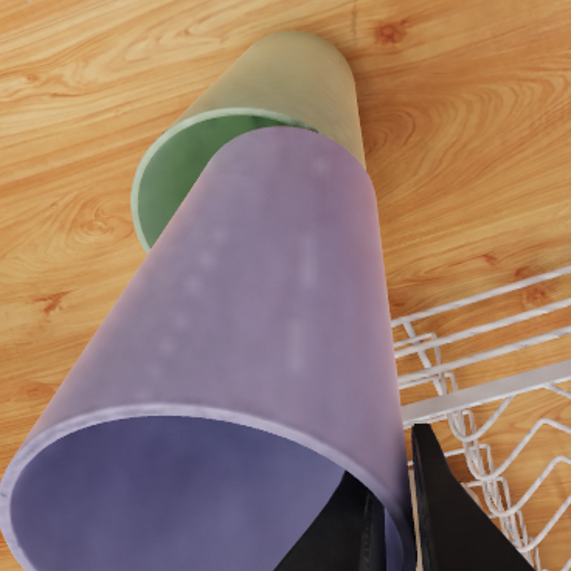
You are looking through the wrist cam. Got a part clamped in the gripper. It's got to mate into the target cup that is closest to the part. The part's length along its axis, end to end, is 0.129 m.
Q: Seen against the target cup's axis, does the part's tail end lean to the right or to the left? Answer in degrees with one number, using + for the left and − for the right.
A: -1
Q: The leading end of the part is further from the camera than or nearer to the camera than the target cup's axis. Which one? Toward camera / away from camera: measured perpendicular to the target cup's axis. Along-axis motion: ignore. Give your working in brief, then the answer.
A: Leading end at (288, 200), target cup at (250, 218)
Gap along the axis ≈ 7.9 mm
Pushed straight in, it lands at (291, 189)
Its miss has a component of 40.3 px nearer to the camera
Scale that way ≈ 2.38 px/mm
Offset = 40.3 / 2.38 = 16.9 mm
Answer: Nearer
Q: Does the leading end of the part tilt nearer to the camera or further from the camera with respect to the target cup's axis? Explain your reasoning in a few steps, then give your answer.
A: If it were straight, the part would be seen about 31° from end-on
It's seen about 36° from end-on
Its tail end leans 36 - 31 = 5° further from the camera, so its leading end points nearer to the camera
Answer: Nearer
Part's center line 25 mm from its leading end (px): (278, 244)
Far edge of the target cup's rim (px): (224, 305)
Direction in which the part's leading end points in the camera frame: [0.07, -0.53, 0.84]
